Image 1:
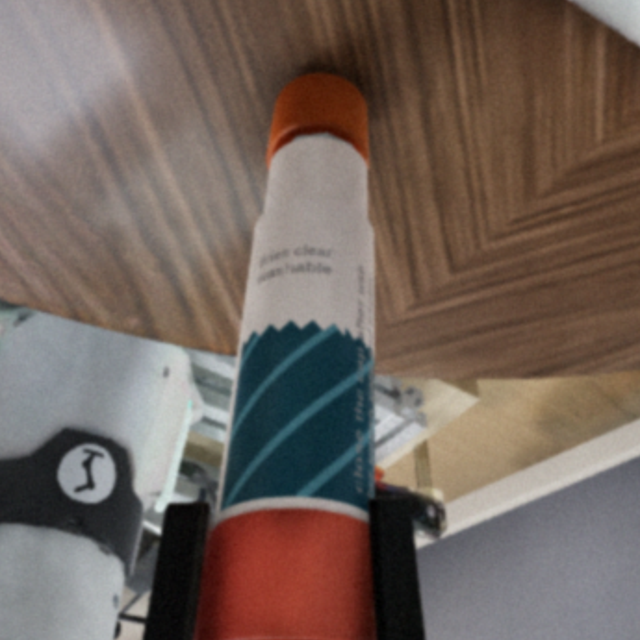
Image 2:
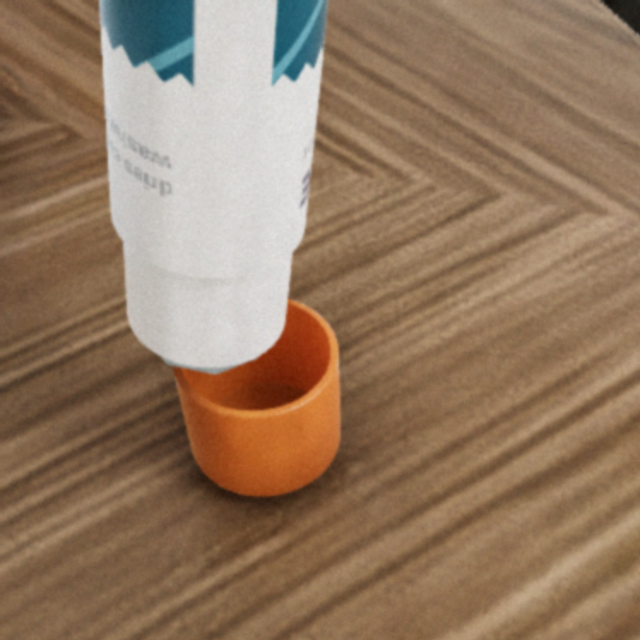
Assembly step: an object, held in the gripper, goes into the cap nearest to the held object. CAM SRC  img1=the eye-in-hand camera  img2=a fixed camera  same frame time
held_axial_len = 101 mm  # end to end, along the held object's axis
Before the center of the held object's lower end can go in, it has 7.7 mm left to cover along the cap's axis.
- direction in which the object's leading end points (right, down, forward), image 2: [-0.23, 0.64, 0.73]
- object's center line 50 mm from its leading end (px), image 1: (307, 344)
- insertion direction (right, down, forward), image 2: [-0.11, 0.61, 0.78]
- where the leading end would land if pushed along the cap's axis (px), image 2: (212, 361)
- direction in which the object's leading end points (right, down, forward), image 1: [-0.02, -0.72, 0.69]
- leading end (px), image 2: (207, 329)
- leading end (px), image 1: (319, 160)

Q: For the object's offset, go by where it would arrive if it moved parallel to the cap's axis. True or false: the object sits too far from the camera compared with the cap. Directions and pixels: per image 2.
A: False

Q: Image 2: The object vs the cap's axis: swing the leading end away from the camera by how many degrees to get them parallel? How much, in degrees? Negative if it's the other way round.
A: 1.3

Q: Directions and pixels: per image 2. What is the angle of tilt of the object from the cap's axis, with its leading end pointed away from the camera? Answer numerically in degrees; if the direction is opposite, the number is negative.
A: -1.3
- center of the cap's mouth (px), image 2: (256, 352)
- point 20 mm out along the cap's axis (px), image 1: (313, 215)
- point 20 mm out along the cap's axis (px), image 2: (245, 264)
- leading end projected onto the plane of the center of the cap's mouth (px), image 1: (321, 140)

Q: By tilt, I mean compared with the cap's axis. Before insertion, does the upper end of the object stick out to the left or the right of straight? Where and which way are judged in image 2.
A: right

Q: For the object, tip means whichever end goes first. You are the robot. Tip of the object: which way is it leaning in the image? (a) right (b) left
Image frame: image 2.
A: b
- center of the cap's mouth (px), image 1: (317, 162)
